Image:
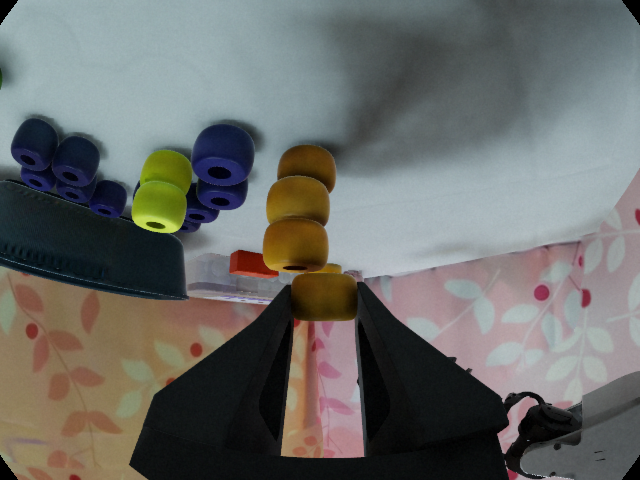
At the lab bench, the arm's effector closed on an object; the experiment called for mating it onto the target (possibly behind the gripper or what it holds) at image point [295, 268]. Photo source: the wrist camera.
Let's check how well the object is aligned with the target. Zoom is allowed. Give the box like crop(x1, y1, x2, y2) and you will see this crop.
crop(260, 130, 490, 360)
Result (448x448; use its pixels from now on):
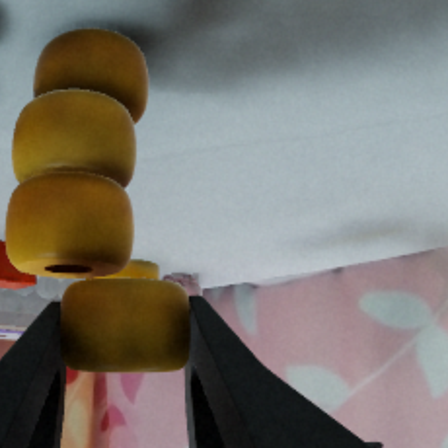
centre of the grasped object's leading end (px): [126, 284]
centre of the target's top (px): [68, 269]
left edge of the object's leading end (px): [66, 283]
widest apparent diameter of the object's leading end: 120 px
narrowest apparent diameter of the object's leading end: 14 px
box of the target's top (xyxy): [11, 257, 126, 279]
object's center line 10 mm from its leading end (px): [125, 330]
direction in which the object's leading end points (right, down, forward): [0.01, -0.97, 0.25]
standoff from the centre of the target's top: 3.2 mm
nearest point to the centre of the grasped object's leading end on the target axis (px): [68, 284]
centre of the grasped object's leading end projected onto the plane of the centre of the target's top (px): [125, 269]
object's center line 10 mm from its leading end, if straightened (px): [126, 330]
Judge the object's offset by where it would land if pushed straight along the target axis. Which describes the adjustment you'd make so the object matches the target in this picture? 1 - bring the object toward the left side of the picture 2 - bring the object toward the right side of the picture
1
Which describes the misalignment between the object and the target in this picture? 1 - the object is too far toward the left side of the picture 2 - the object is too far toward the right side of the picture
2
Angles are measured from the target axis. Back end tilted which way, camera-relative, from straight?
Away from the camera.
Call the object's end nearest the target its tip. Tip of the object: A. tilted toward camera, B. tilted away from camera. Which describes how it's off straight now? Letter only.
A
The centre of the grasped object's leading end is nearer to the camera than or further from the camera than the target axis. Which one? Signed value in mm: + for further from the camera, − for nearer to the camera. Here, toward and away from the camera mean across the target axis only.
-0.8
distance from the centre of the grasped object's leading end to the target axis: 12.4 mm
